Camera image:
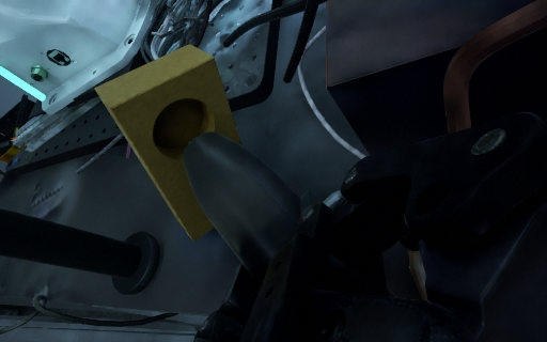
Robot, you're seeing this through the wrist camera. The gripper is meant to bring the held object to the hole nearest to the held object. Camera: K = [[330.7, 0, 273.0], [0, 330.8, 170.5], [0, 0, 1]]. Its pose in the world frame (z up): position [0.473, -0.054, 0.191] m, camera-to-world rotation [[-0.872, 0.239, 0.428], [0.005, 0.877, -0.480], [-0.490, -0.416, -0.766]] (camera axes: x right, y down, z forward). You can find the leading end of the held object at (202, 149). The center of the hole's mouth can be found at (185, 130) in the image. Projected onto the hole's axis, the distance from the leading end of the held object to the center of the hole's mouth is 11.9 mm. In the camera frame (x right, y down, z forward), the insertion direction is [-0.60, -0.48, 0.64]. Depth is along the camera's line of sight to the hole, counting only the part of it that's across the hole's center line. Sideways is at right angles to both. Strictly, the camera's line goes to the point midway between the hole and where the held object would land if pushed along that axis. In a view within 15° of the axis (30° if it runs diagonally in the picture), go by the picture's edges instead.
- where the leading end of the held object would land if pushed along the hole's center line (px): (192, 140)

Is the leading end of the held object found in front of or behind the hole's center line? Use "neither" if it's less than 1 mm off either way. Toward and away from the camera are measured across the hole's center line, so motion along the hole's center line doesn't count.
behind

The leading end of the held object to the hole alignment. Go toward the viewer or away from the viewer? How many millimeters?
toward, 8 mm
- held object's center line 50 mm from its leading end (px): (259, 215)
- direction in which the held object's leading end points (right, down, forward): [-0.63, -0.65, 0.44]
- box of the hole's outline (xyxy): [152, 98, 214, 159]

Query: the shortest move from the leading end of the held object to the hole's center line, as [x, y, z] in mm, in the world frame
[-1.6, -1.5, 7.5]
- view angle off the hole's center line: 34 degrees
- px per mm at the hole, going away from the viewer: 1.6

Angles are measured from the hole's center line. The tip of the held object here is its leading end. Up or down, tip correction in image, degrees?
Down 5°
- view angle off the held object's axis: 53 degrees

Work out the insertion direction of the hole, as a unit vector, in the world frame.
[0.68, -0.73, 0.00]
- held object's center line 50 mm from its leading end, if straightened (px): (255, 198)

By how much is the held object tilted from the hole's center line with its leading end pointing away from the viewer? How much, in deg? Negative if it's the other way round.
-15
